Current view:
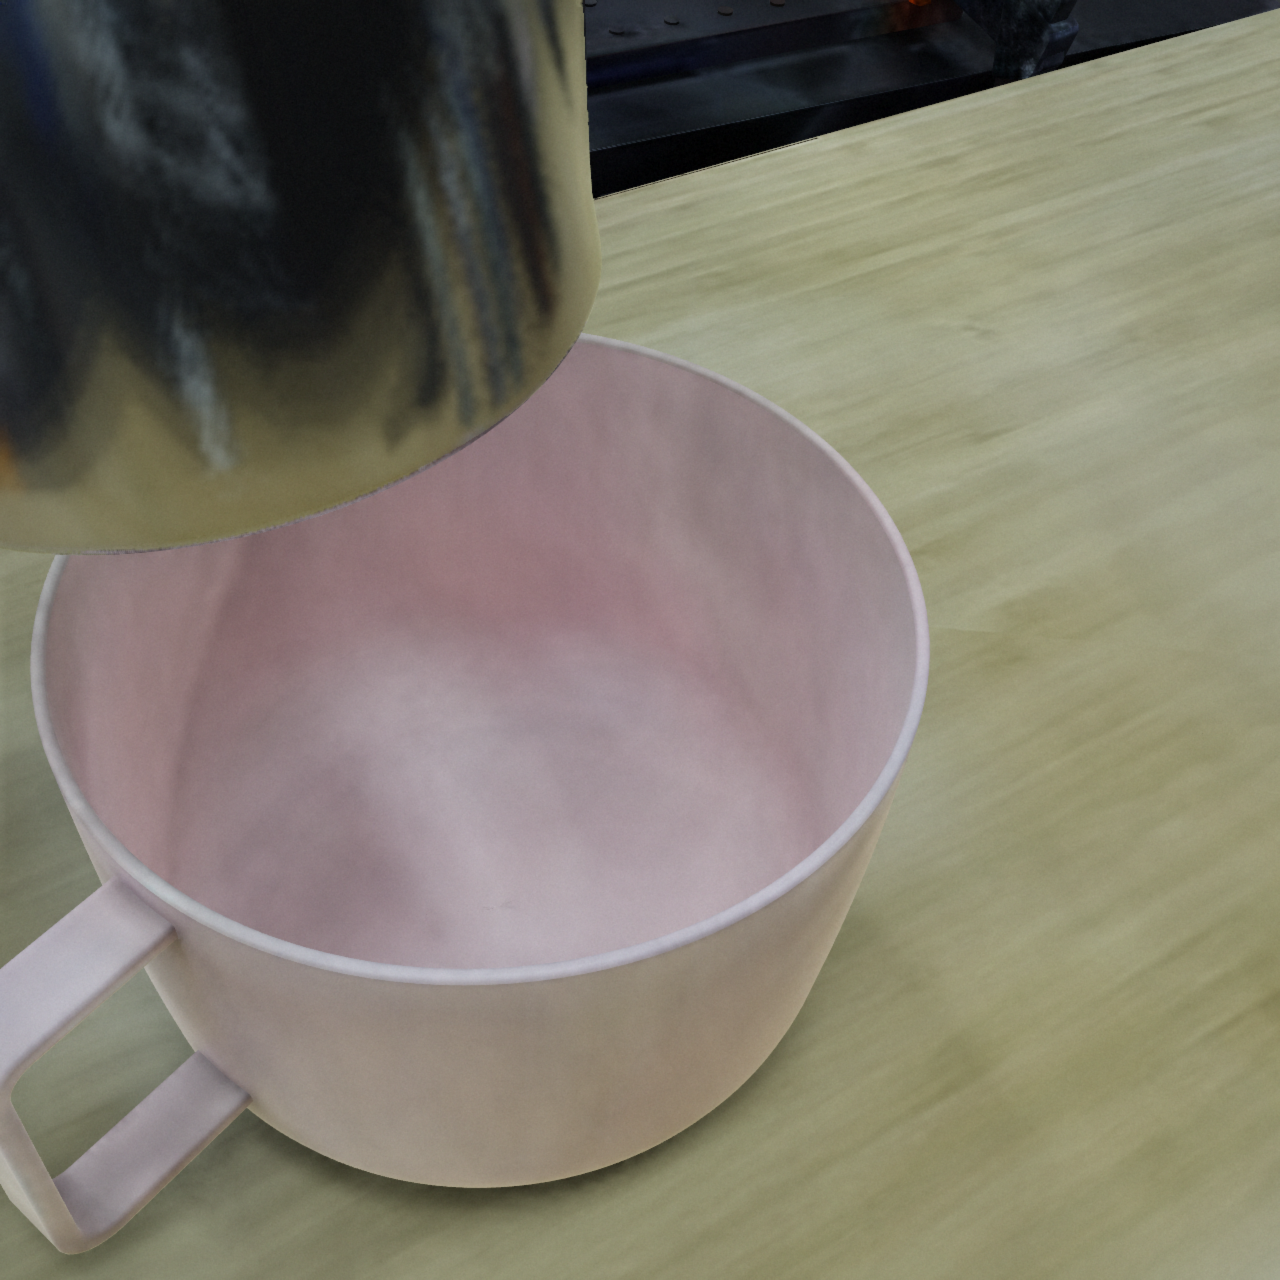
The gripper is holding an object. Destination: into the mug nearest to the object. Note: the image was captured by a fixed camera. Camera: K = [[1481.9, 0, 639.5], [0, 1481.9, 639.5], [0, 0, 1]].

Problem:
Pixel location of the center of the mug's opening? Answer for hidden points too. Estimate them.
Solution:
[490, 590]
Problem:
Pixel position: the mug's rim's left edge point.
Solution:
[41, 634]
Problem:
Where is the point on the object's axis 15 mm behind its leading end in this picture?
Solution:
[178, 174]
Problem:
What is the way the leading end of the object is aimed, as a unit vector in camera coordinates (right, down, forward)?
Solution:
[0.09, 0.72, 0.69]
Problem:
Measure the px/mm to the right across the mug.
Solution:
7.0
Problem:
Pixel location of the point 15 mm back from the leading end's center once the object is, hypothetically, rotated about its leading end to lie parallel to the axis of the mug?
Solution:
[198, 179]
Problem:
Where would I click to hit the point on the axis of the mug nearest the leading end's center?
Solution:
[476, 193]
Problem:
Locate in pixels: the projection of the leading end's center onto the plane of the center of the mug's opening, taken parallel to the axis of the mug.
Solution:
[300, 719]
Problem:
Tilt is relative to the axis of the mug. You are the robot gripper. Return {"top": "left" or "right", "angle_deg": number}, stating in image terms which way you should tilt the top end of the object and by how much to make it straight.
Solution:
{"top": "right", "angle_deg": 7}
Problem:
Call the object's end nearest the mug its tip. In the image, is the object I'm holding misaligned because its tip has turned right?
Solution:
Yes
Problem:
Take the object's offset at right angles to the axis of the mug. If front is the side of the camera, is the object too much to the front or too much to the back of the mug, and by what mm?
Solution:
Too much to the front, 19.9 mm.
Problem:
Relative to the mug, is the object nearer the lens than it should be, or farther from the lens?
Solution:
Nearer
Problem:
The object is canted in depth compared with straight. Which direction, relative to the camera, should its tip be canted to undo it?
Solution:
Away from the camera
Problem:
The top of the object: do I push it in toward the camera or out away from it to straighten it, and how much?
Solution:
In toward the camera, 5 degrees
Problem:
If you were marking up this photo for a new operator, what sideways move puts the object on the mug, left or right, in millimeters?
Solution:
Right, 27.2 mm
